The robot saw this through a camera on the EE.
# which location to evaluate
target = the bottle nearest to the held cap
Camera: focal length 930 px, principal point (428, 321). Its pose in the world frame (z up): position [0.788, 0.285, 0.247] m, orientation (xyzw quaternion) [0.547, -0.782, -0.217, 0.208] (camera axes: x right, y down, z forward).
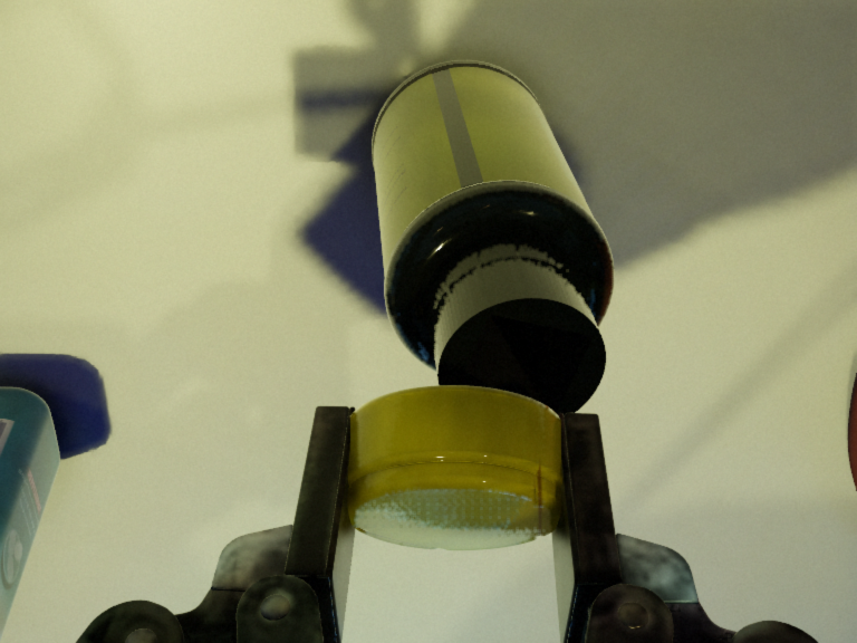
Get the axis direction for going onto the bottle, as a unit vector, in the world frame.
[0.00, 0.00, -1.00]
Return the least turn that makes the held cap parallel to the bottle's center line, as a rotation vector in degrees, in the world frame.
[14, 23, 0]
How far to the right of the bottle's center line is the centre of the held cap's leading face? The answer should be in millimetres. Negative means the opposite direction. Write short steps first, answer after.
Leading end at (454, 431), bottle at (521, 368)
Gap along the axis ≈ 10.4 mm
Pushed straight on, it lands at (448, 395)
Its miss has a component of 77.3 px left
Scale that way ≈ 5.2 px/mm
Offset = 77.3 / 5.2 = 14.9 mm
So: -14.9
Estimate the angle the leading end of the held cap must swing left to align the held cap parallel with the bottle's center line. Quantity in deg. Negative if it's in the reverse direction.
11
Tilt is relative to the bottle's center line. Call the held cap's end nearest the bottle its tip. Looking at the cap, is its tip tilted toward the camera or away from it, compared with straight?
toward
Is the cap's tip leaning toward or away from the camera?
It's leaning toward the camera.
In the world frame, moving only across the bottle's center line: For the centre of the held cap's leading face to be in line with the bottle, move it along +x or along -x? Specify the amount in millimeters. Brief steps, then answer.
Move right ≈ 14.9 mm, along [-0.12, -0.99, 0.00]
Move to the far side ≈ -2.7 mm, along [-0.99, 0.12, 0.00]
x: 14.9 × -0.12 + -2.7 × -0.99 = 0.9 mm
So: 0.9 mm +x
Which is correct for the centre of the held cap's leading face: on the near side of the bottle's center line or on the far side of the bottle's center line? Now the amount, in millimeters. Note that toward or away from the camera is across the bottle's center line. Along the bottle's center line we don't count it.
2.7 mm to the far side
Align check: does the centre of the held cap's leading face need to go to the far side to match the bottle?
No
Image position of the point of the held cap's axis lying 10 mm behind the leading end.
(454, 483)
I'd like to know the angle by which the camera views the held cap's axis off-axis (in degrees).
67
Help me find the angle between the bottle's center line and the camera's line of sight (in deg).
39
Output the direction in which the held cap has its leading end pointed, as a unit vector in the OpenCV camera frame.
[0.02, -0.87, 0.49]
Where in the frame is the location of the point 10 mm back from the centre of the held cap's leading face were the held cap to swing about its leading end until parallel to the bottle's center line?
(460, 469)
